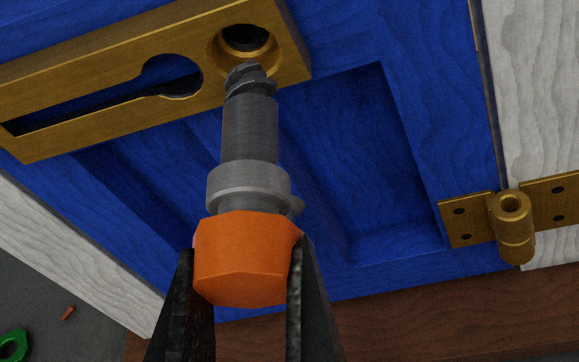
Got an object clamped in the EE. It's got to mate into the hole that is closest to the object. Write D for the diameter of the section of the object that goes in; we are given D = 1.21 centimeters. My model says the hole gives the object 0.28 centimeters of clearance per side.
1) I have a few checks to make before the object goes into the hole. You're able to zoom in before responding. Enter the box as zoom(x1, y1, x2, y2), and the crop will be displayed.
zoom(110, 0, 430, 320)
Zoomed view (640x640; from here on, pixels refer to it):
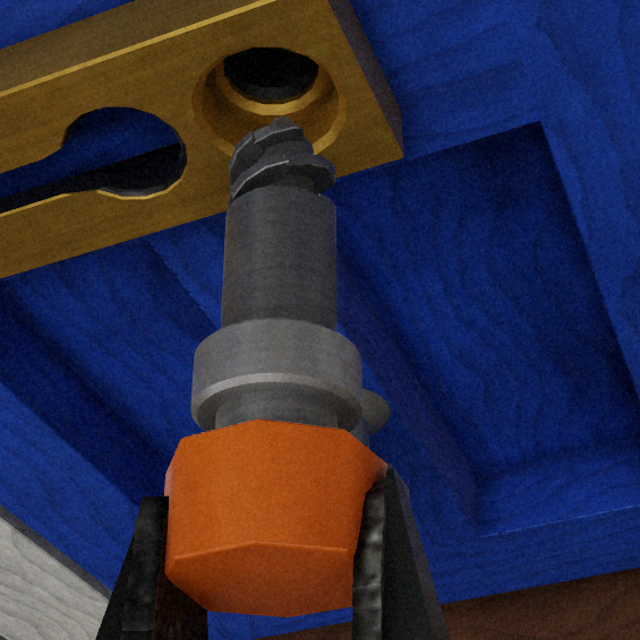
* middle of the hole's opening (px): [269, 106]
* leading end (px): [283, 120]
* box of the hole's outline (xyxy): [199, 50, 339, 157]
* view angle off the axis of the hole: 41.0 deg
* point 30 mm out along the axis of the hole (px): [263, 285]
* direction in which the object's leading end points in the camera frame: [-0.01, -0.87, 0.48]
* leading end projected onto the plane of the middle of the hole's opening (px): [285, 47]
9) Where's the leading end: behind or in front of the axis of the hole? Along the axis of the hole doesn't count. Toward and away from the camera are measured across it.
in front
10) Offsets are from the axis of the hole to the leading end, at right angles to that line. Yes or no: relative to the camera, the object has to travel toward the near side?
No
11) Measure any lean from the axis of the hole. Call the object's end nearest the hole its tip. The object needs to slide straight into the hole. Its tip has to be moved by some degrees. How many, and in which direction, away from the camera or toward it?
7.8 degrees, away from the camera.
